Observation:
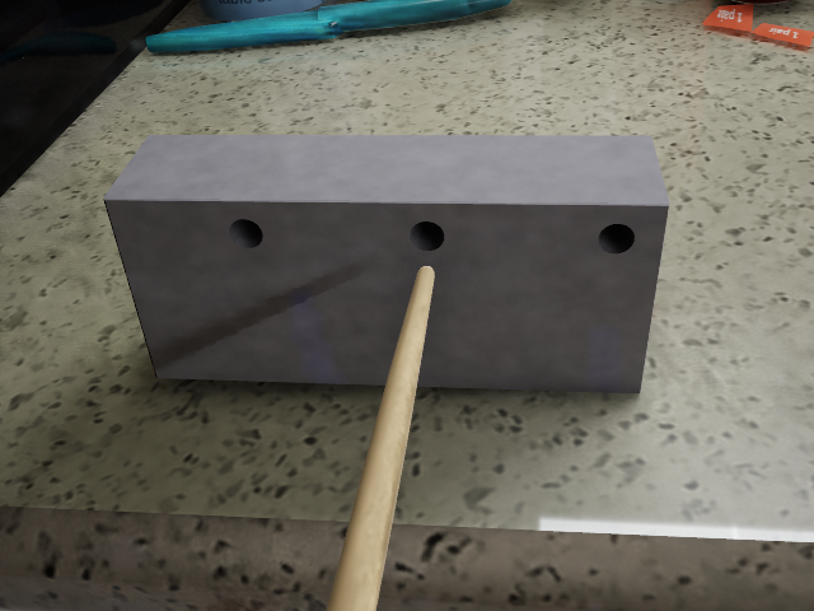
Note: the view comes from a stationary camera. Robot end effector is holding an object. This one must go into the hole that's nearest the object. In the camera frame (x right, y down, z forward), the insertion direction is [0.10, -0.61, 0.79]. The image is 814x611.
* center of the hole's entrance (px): (427,236)
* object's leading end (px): (427,269)
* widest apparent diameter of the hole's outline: 35 px
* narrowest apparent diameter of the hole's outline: 29 px
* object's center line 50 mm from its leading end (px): (392,425)
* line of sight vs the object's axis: 31°
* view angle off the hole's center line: 33°
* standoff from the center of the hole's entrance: 15.6 mm
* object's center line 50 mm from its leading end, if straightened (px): (402,444)
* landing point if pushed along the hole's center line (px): (432,229)
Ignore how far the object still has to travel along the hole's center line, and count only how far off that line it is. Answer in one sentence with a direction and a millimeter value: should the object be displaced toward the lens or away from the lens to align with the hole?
It should be displaced 2.0 mm away from the lens.
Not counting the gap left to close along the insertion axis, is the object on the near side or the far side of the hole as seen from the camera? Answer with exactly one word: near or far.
near
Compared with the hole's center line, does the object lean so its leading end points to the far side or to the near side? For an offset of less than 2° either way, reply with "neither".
far side
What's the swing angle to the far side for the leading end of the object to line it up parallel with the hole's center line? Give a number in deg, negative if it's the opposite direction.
-4
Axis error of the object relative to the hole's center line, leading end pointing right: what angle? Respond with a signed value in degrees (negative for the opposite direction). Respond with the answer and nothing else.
2
